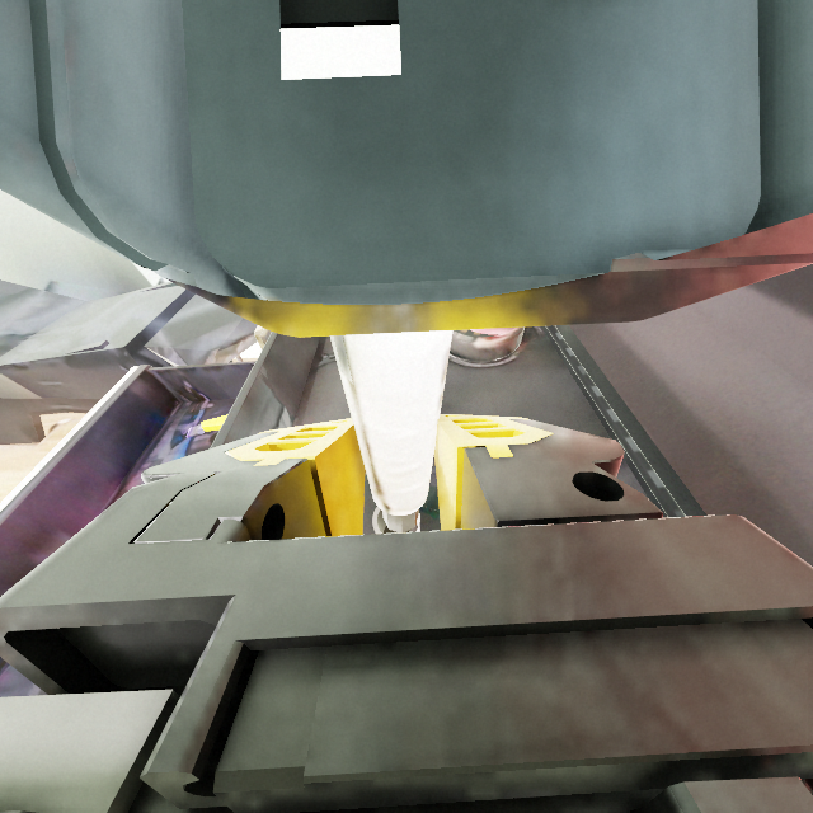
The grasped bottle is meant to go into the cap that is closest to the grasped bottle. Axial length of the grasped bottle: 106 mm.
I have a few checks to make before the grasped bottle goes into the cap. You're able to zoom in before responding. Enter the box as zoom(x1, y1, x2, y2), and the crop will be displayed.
zoom(310, 430, 450, 570)
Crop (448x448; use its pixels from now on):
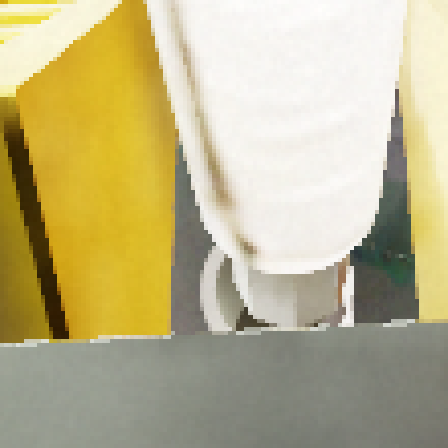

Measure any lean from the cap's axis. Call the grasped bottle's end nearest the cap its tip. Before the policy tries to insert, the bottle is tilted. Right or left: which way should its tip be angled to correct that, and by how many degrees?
Right, 4 degrees

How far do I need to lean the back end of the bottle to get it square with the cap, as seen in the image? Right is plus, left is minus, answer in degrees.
-4°

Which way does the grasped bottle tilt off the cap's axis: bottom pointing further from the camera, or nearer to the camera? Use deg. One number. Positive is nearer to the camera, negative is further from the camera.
5

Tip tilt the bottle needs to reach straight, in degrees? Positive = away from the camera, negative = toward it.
+5°
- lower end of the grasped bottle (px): [292, 275]
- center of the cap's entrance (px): [276, 283]
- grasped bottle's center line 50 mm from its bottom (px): [282, 63]
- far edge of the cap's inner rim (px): [264, 226]
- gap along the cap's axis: 2.1 mm
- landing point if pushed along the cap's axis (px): [293, 280]
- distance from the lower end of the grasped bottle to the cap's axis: 2.6 mm
